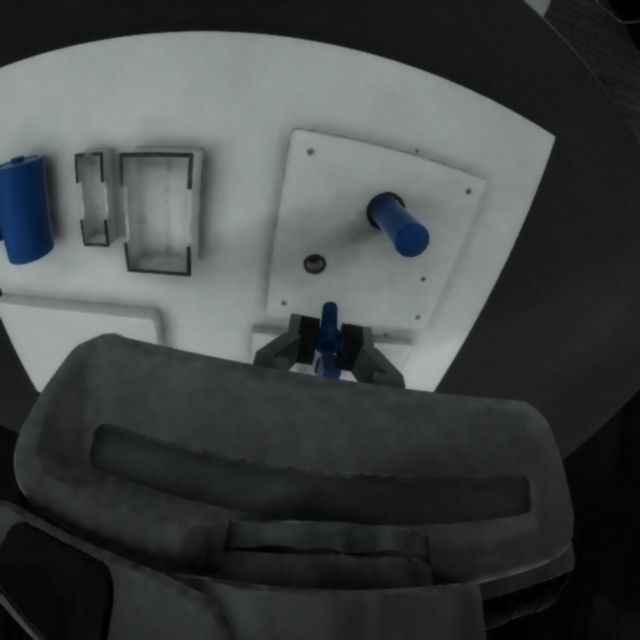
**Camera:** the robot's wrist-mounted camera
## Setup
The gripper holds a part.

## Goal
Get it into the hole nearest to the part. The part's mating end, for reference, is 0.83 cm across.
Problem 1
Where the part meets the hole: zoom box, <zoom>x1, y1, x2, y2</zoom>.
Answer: <zoom>270, 230, 400, 360</zoom>
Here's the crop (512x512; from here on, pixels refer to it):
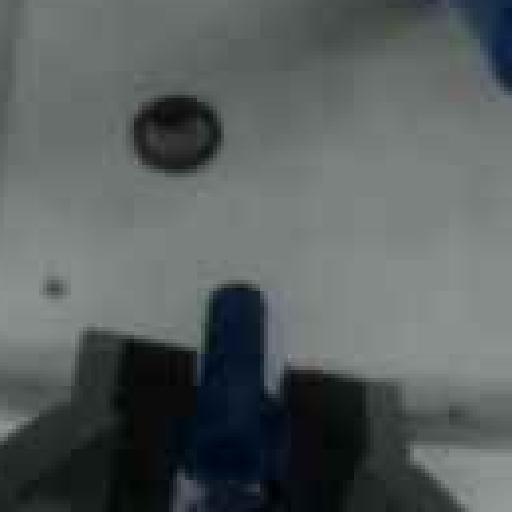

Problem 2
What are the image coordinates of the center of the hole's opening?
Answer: (176, 135)

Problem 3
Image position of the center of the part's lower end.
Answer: (236, 305)

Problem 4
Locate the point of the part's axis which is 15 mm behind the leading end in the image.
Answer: (232, 381)

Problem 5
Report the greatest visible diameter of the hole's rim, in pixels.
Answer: 62

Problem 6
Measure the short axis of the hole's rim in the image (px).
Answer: 53

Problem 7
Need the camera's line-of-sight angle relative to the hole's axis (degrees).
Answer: 28

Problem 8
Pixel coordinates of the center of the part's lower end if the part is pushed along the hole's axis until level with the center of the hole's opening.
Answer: (221, 231)

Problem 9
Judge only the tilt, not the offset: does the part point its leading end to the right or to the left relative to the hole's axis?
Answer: Right

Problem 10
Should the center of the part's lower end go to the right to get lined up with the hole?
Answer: No

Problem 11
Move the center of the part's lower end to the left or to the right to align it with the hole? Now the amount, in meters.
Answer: 0.0037 m left

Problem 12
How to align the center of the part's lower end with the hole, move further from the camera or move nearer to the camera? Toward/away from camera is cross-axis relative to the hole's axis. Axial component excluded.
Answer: Nearer

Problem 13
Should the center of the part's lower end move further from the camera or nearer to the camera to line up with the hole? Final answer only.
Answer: Nearer

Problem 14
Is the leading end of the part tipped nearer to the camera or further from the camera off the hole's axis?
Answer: Nearer

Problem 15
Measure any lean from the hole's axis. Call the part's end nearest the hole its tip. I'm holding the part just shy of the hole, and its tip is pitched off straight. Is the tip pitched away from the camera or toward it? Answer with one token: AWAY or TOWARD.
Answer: TOWARD
